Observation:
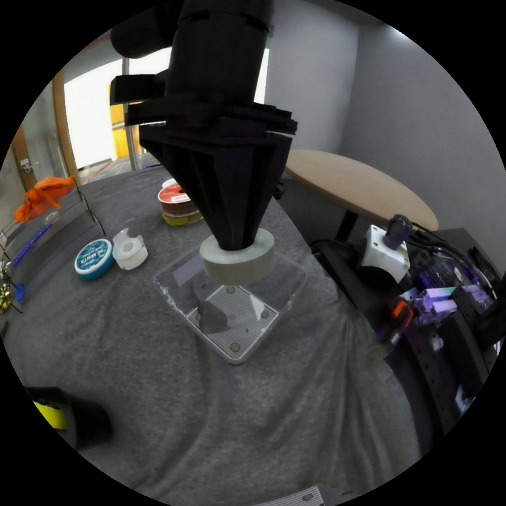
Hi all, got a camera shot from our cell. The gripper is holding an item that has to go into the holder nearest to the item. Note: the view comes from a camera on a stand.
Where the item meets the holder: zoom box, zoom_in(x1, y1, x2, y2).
zoom_in(100, 190, 360, 450)
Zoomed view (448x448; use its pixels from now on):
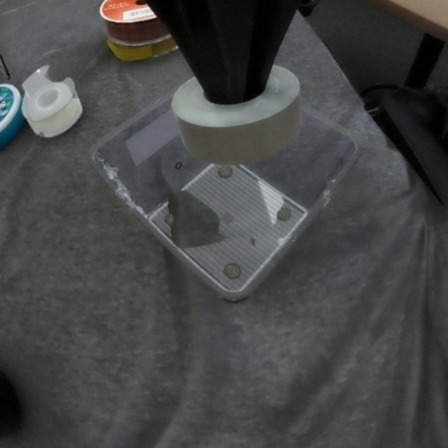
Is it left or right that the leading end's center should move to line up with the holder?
Left
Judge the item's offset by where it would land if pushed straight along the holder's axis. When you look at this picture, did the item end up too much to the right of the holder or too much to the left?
right
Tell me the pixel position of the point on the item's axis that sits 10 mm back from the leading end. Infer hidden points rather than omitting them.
(237, 106)
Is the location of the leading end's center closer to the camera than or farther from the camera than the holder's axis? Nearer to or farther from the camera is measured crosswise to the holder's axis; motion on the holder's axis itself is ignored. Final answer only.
Farther
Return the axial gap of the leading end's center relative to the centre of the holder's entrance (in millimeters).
10.8
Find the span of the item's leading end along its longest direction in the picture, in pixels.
121
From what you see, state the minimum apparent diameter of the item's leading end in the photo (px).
68
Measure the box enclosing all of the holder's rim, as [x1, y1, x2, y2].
[86, 61, 362, 300]
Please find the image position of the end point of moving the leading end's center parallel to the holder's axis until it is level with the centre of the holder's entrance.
(240, 141)
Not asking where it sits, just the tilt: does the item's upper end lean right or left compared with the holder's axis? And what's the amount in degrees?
9° left
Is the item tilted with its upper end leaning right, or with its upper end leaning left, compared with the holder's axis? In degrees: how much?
9° left
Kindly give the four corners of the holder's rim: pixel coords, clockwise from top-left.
(86, 152), (221, 61), (362, 142), (236, 300)
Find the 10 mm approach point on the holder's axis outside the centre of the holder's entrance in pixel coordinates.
(224, 135)
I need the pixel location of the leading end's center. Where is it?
(241, 125)
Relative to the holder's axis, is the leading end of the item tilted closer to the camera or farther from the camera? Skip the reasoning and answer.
Closer
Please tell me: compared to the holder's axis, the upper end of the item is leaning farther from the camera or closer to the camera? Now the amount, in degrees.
14° farther
